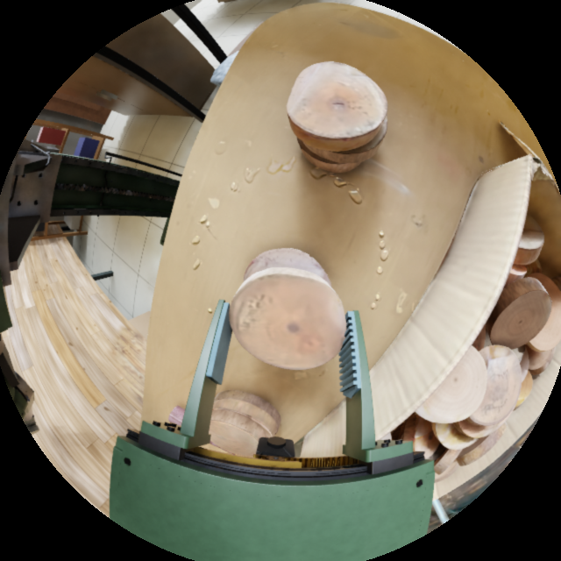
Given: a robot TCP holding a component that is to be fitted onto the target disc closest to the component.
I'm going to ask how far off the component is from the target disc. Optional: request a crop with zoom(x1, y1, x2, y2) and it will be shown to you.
zoom(160, 210, 360, 410)
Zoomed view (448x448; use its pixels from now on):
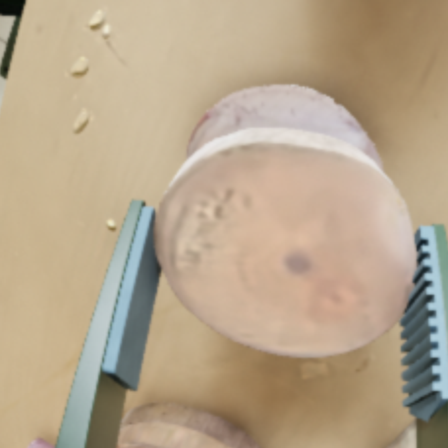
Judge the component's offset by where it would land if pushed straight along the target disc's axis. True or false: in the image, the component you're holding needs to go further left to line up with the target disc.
True
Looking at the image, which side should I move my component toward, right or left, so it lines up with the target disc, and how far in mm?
Left, 6 mm
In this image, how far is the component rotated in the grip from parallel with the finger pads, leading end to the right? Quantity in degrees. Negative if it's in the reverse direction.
2
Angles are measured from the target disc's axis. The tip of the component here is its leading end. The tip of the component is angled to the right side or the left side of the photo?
It is angled to the left side.
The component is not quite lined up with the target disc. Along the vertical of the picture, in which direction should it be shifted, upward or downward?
Upward
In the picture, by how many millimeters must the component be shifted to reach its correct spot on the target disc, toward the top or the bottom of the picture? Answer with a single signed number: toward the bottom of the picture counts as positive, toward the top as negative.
-10 mm
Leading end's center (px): [284, 236]
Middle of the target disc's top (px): [280, 185]
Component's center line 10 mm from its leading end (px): [283, 249]
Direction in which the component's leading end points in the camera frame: [0.07, -0.21, 0.97]
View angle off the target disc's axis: 19°
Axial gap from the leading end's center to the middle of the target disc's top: 21 mm
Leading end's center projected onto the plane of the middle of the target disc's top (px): [296, 213]
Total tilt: 9°
